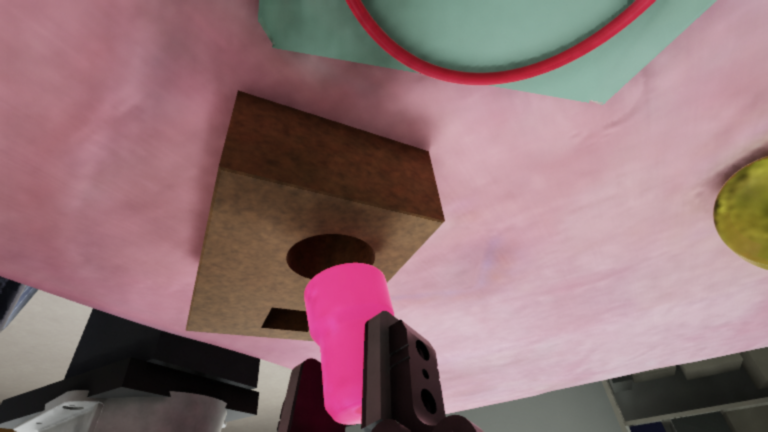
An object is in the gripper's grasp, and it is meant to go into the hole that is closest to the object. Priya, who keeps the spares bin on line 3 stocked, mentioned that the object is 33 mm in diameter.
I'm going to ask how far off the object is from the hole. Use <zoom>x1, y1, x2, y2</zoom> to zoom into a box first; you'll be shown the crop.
<zoom>170, 132, 470, 432</zoom>
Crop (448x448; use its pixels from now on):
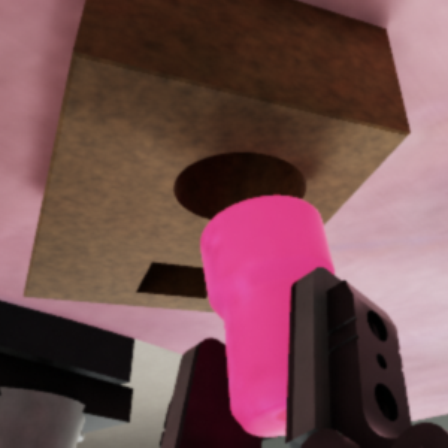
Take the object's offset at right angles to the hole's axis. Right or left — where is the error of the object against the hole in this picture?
Right
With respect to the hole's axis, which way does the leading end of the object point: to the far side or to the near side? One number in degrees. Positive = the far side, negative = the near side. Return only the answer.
5
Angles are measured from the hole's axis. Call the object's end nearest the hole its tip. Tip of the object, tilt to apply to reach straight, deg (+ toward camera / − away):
5°
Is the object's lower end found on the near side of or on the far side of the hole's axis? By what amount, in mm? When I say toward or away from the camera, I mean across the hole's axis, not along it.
Near side, 7 mm
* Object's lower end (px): (261, 228)
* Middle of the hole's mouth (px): (241, 190)
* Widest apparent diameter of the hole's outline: 133 px
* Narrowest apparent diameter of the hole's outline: 70 px
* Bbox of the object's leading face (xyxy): [200, 191, 319, 261]
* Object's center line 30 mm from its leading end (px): (282, 335)
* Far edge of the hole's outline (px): (242, 222)
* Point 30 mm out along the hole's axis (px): (241, 287)
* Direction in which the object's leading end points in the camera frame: [-0.24, -0.72, 0.65]
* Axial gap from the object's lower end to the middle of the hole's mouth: 16 mm
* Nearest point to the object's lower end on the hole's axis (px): (241, 240)
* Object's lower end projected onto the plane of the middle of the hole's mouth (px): (259, 178)
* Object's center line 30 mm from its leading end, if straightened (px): (264, 341)
